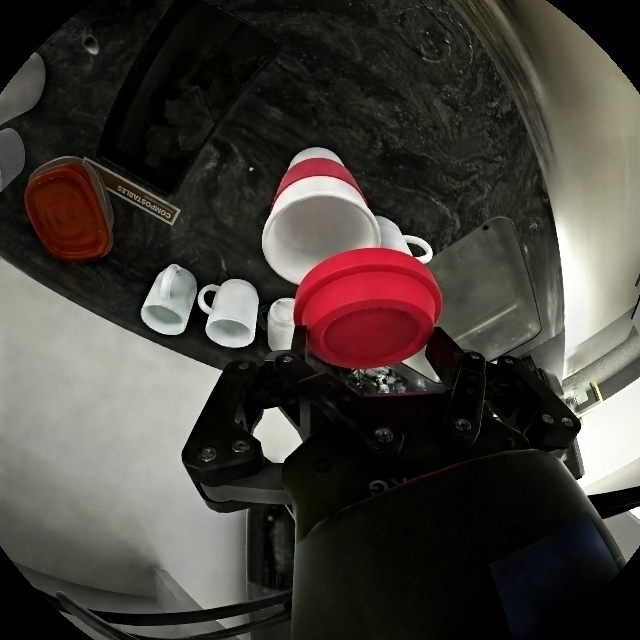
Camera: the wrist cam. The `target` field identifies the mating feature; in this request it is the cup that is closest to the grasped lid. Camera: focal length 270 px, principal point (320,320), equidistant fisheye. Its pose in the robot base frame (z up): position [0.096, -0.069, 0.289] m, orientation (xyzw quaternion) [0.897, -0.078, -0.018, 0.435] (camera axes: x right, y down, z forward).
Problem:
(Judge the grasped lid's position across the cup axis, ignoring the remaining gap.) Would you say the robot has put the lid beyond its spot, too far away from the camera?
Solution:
Yes
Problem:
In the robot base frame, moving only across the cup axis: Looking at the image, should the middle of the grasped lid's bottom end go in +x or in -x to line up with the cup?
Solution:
-x
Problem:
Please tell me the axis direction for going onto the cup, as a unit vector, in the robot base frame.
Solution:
[0.00, 0.00, -1.00]
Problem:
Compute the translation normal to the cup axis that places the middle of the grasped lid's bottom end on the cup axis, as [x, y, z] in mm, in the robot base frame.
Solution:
[-25.8, 15.6, 0.0]
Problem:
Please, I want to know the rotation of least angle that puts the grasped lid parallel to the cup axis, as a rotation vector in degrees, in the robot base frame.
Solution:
[-1, 2, 0]
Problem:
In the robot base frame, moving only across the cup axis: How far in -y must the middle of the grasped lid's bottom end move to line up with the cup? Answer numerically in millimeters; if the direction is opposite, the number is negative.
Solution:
-15.6
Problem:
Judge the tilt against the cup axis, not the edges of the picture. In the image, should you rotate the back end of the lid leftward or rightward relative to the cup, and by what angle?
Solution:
Rightward, 2°
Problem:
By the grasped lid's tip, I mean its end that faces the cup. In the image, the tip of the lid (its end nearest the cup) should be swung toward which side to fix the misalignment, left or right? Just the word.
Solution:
left
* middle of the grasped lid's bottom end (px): (366,303)
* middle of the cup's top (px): (321,247)
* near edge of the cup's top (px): (310,193)
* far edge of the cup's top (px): (330,288)
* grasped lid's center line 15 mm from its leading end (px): (369,321)
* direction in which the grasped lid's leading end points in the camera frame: [0.00, -0.80, 0.60]
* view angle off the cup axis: 36 deg
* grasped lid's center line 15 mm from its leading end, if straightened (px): (370,321)
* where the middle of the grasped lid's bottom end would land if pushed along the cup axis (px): (357,258)
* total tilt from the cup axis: 2 deg
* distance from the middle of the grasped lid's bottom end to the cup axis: 30.2 mm
